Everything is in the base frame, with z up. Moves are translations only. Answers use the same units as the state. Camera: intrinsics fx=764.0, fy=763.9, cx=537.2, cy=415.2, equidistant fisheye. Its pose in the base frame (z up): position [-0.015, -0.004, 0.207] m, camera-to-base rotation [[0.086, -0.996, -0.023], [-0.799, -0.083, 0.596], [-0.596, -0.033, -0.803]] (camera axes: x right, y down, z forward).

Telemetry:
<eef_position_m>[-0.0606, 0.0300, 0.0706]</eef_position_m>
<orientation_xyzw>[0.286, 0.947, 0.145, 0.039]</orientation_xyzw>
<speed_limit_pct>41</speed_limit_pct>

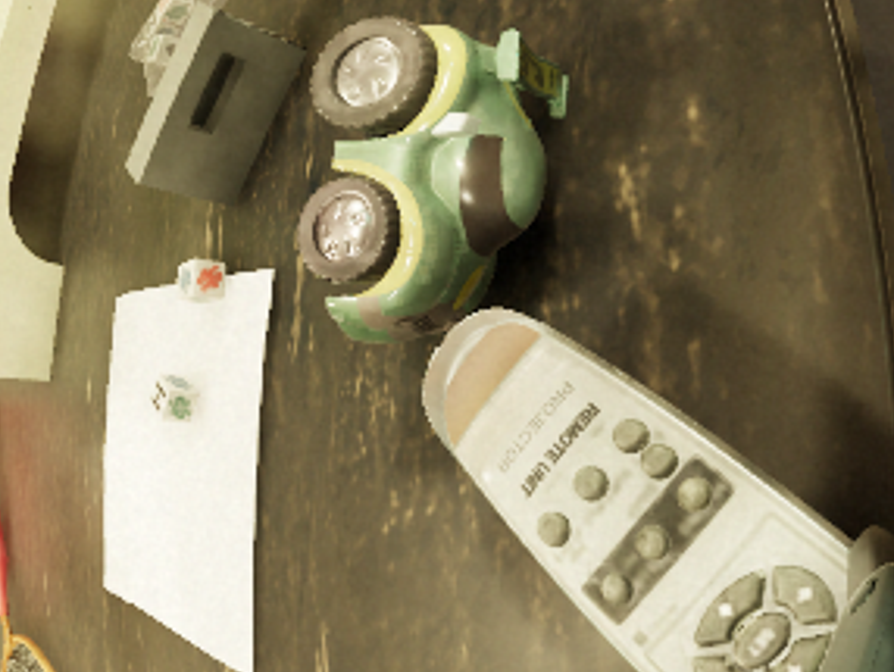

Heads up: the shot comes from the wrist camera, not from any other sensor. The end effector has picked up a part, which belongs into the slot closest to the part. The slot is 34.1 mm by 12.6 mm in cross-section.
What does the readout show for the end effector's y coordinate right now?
0.0300 m
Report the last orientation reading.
[0.286, 0.947, 0.145, 0.039]
